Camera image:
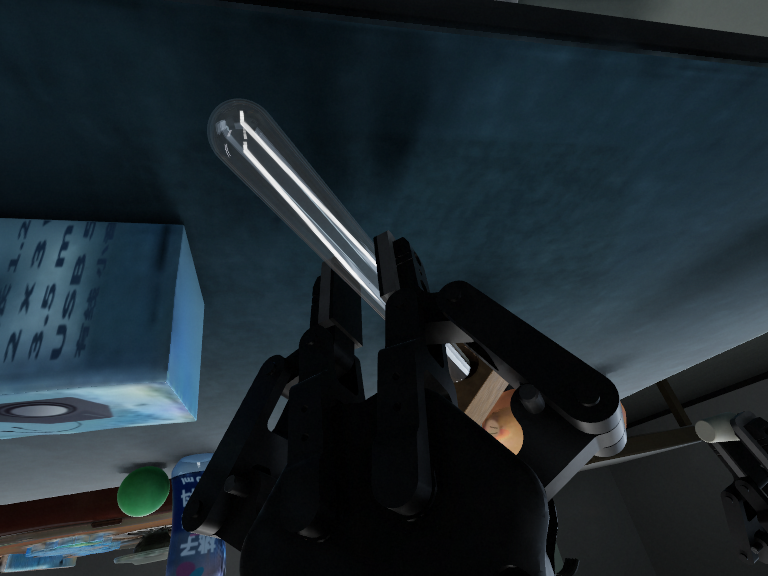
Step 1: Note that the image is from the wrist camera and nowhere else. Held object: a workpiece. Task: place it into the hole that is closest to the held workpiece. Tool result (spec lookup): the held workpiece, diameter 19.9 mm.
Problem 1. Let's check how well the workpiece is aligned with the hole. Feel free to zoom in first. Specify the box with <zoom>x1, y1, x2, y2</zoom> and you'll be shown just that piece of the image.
<zoom>400, 320, 510, 430</zoom>
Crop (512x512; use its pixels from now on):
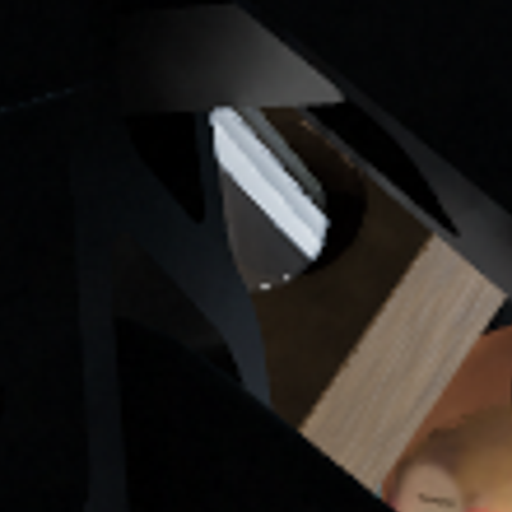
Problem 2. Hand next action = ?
Tilt the workpiece's rear end 6° to the right and 7° toward the bottom of the picture, pivoting on its leading end. Shift the workpiece 2 mm to the right and 7 mm toward the top of the picture. Then push it straight in.
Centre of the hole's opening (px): (286, 198)
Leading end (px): (257, 222)
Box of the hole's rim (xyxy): [208, 121, 366, 277]
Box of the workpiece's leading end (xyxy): [190, 156, 327, 292]
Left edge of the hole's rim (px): (208, 206)
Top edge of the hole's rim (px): (279, 121)
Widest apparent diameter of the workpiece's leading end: 143 px
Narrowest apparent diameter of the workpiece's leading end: 130 px
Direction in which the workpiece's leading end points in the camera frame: [0.46, 0.51, 0.73]
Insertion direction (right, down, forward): [0.37, 0.43, 0.83]
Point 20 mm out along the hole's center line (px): (256, 158)
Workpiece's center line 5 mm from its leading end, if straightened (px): (249, 213)
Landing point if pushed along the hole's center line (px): (279, 248)
